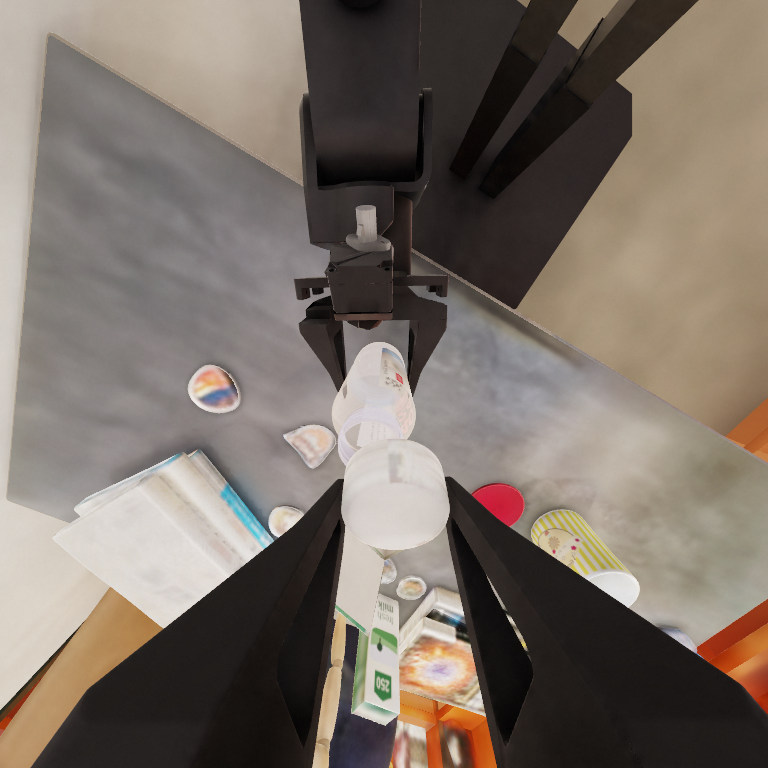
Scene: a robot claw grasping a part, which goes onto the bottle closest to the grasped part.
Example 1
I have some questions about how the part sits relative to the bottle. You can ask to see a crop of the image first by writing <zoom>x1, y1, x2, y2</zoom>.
<zoom>270, 340, 470, 540</zoom>
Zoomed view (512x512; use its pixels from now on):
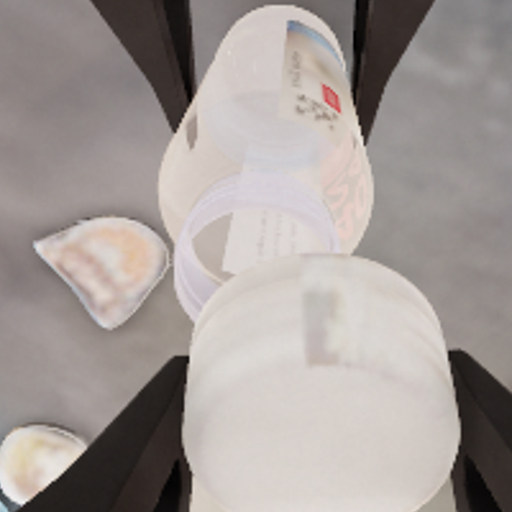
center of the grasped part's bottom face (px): (316, 348)
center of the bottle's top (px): (256, 279)
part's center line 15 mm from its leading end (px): (320, 424)
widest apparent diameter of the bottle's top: 167 px
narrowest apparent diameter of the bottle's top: 144 px
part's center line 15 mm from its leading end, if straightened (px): (319, 415)
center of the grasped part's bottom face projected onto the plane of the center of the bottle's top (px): (313, 264)
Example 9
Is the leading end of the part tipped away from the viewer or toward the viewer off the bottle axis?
toward
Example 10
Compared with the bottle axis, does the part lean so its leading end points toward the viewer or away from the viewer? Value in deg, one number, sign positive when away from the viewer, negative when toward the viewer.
-7
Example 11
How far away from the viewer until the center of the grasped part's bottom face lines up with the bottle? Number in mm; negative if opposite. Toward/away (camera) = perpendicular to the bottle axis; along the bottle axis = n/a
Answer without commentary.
4.1
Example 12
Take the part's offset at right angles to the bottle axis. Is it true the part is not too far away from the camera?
Yes
